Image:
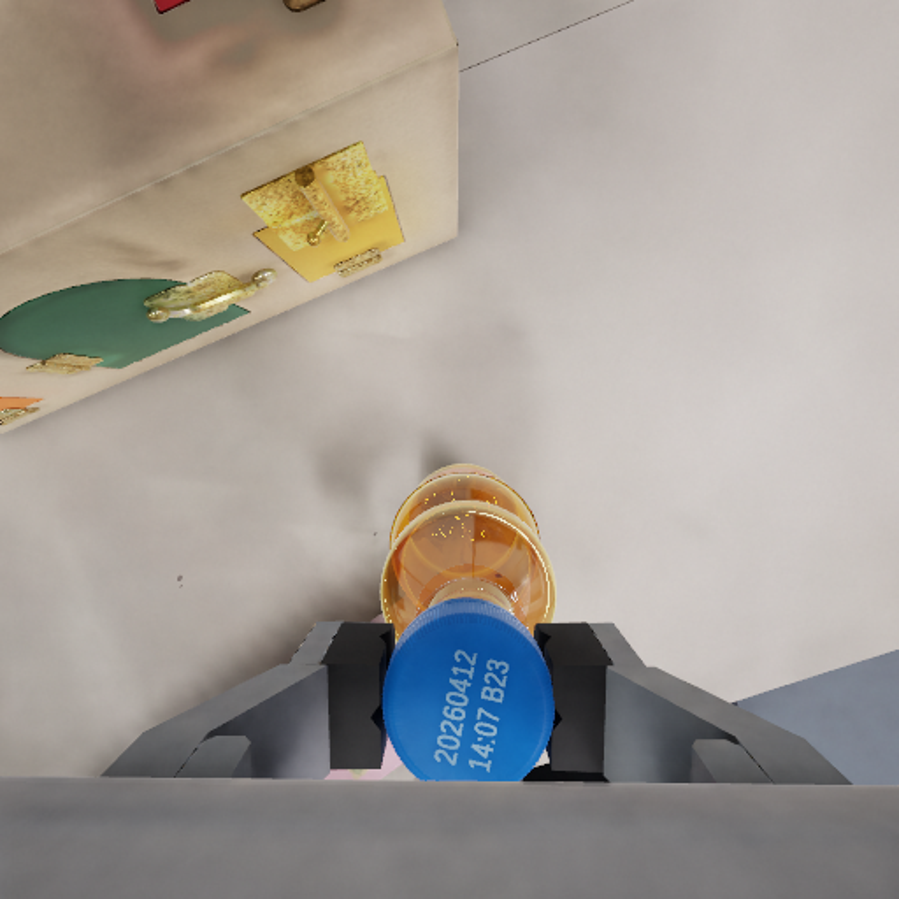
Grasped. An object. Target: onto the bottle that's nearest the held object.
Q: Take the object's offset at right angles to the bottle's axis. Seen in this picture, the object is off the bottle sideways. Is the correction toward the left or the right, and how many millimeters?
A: Toward the right, 1 mm
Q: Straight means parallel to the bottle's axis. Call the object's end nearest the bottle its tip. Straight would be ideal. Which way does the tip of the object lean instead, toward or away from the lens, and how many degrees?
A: Away from the lens, 13°
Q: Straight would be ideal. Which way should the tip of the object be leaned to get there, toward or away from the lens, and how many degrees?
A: Toward the lens, 13°
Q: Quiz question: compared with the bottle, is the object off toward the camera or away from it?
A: Toward it
